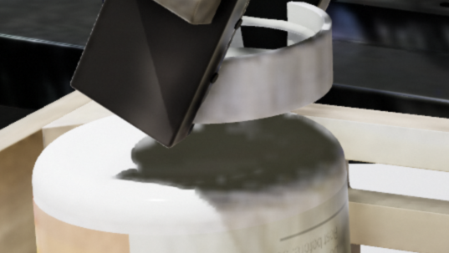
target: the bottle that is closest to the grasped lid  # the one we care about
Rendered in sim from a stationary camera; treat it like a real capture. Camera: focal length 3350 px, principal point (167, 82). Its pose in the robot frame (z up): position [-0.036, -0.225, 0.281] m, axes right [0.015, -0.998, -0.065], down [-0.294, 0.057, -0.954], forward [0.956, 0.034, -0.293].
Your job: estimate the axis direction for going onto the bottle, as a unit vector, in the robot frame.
[0.00, 0.00, -1.00]

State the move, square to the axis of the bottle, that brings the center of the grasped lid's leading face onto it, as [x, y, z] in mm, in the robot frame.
[1.9, 6.4, 0.0]

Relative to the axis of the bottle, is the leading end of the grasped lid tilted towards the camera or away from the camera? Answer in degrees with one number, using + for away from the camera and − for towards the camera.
0

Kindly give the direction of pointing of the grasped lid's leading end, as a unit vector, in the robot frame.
[0.00, 0.00, -1.00]

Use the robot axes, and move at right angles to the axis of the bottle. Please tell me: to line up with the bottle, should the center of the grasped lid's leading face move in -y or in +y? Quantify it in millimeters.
+y, 6 mm

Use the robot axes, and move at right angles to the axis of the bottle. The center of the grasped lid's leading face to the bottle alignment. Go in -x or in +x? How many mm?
+x, 2 mm

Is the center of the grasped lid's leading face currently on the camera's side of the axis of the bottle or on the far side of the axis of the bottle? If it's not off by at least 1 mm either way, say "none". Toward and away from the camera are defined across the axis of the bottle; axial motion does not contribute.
Camera's side

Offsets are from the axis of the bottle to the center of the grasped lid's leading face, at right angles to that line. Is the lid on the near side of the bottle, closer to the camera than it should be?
Yes
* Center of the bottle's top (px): (187, 144)
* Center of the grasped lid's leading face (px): (220, 89)
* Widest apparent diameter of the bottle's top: 294 px
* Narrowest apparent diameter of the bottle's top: 91 px
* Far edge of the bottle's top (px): (185, 100)
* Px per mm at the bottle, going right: 5.7
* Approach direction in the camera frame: [0.06, 0.95, 0.29]
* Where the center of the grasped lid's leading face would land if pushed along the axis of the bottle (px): (223, 145)
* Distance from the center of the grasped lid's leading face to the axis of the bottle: 7 mm
